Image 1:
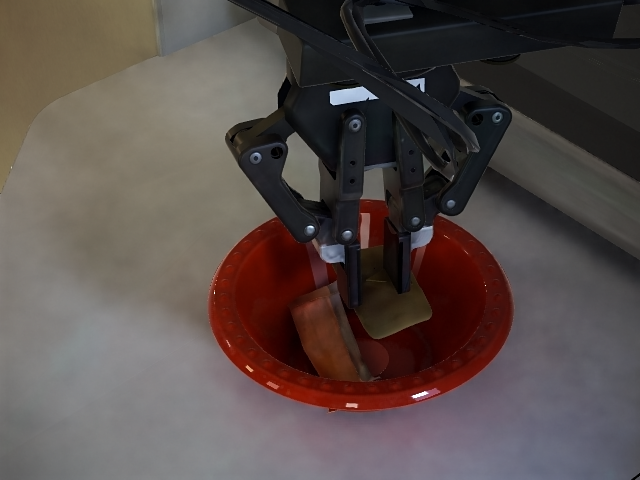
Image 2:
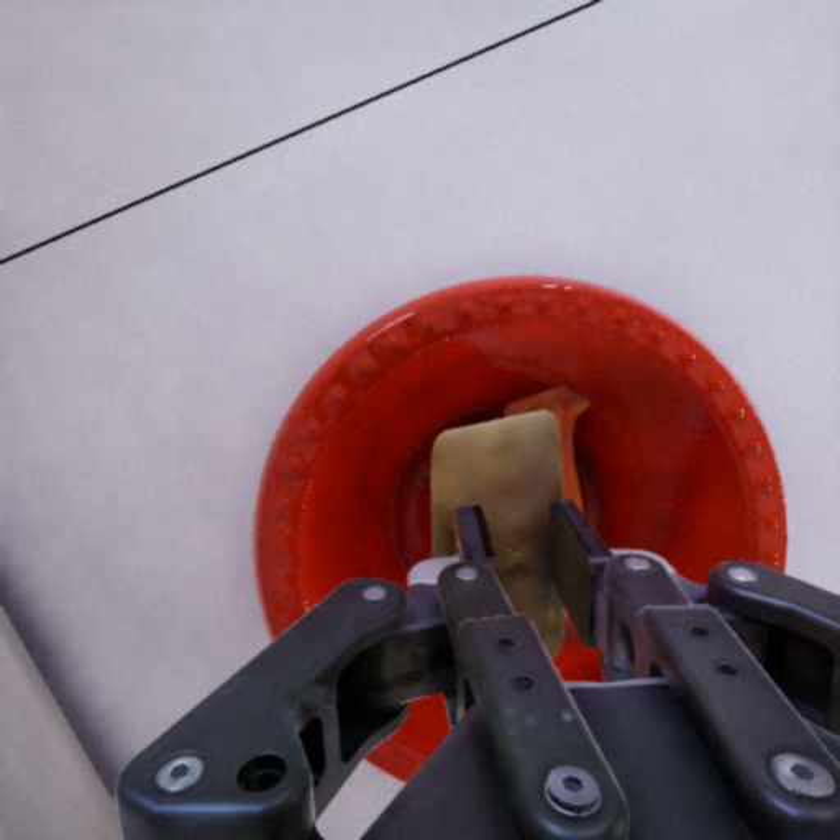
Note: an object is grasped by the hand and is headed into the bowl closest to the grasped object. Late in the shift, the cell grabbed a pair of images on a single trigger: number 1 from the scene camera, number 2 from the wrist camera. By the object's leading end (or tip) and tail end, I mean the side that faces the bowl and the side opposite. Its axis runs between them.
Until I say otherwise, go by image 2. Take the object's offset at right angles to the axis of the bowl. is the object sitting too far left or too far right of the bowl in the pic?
too far left

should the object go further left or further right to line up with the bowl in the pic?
further right

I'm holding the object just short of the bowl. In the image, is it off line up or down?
up

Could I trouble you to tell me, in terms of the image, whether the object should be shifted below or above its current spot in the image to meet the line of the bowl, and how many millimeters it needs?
Below, 4 mm

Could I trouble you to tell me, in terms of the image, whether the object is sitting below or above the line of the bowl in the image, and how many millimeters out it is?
Above, 4 mm
